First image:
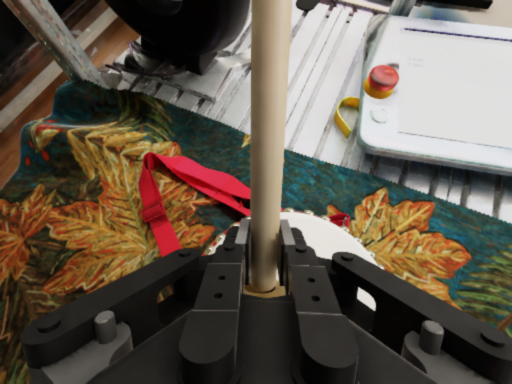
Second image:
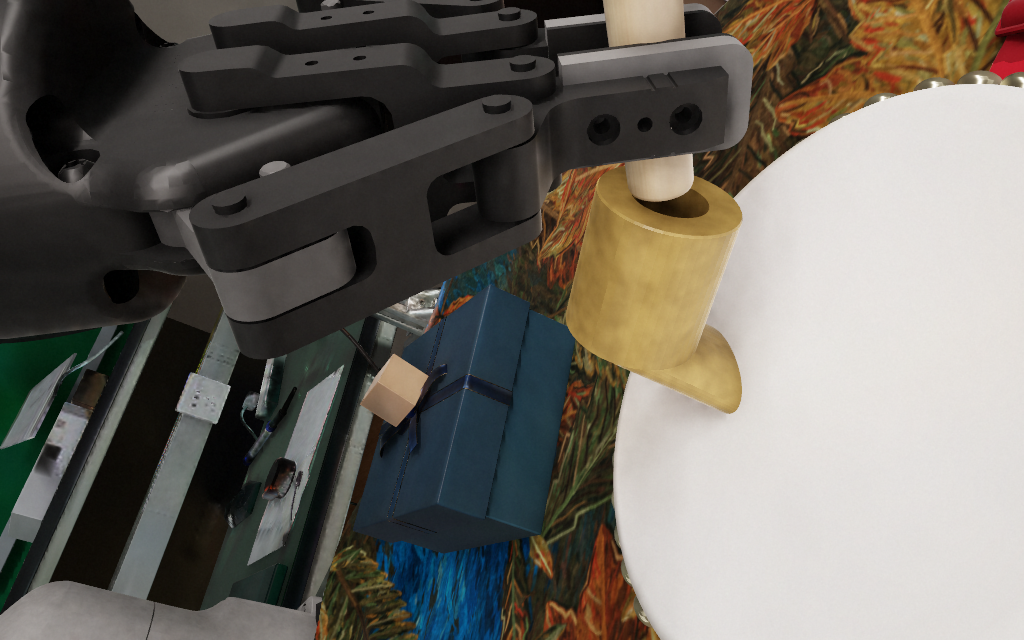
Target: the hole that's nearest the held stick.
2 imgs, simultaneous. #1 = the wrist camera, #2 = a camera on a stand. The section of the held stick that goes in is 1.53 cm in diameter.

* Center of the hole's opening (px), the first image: (259, 287)
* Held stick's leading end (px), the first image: (263, 283)
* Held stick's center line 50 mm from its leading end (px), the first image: (265, 205)
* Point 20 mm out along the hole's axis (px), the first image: (260, 254)
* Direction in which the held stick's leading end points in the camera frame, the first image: [-0.02, 0.94, 0.35]
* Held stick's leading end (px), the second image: (660, 187)
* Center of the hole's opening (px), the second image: (669, 198)
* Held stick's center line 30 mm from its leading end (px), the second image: (649, 62)
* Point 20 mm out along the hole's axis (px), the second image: (693, 118)
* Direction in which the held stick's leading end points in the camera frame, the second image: [0.19, 0.77, 0.60]
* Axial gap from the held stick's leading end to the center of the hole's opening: 3.5 mm
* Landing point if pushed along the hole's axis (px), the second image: (657, 200)
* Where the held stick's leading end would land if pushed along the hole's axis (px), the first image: (263, 289)
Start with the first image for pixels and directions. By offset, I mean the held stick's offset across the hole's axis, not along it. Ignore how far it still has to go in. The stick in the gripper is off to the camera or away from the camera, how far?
To the camera, 3.6 mm.
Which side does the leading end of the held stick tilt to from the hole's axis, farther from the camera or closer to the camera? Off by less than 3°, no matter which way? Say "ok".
Farther
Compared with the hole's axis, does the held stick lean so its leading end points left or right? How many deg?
Left, 0.6°
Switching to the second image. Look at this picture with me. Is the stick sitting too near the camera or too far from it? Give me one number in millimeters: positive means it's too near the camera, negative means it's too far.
+3.1 mm
